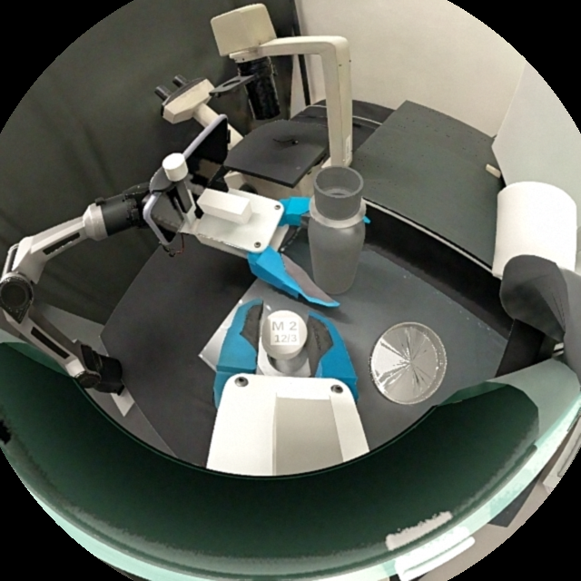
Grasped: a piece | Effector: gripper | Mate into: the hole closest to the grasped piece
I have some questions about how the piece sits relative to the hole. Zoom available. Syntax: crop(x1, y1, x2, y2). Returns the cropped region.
crop(210, 290, 340, 420)
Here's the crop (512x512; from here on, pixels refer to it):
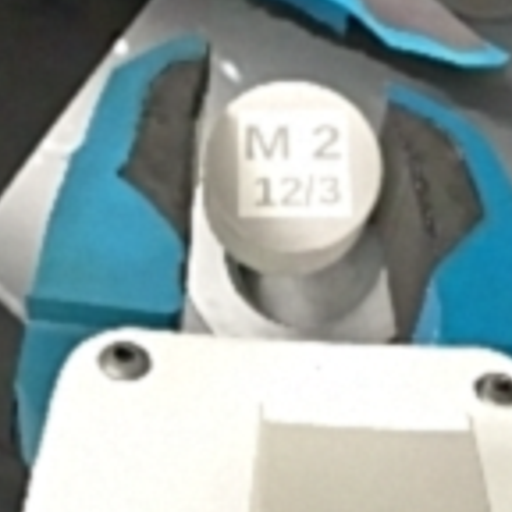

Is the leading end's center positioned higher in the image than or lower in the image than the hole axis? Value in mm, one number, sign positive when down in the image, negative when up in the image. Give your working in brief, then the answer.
Leading end at [286, 193], hole at [303, 246]
Gap along the axis ≈ 19.3 mm
Pushed straight in, it lands at [298, 205]
Its miss has a component of 41.2 px up in the image
Scale that way ≈ 3.69 px/mm
Offset = 41.2 / 3.69 = 11.2 mm
Final answer: -11.2

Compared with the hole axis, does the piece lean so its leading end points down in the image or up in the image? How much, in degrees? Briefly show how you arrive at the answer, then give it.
Leading end at [286, 193]
20 mm back along its center line: [291, 172]
If it were straight, that would be at [270, 179]
The difference has a component of 7.7 px up in the image
At about 4.34 px/mm, that's 7.7 / 4.34 = 1.8 mm
Its back end leans asin(1.8 / 20) = 5° that way, so its leading end points down in the image
Final answer: 5° down

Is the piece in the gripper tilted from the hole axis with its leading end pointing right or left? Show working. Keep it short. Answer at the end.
Leading end at [286, 193]
20 mm back along its center line: [291, 172]
If it were straight, that would be at [270, 179]
The difference has a component of 20.6 px right
At about 4.36 px/mm, that's 20.6 / 4.36 = 4.7 mm
Its back end leans asin(4.7 / 20) = 14° that way, so its leading end points left
Final answer: Left

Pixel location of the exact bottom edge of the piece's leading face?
[285, 276]

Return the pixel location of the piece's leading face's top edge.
[286, 115]

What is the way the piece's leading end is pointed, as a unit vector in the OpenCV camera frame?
[-0.09, 0.44, 0.89]
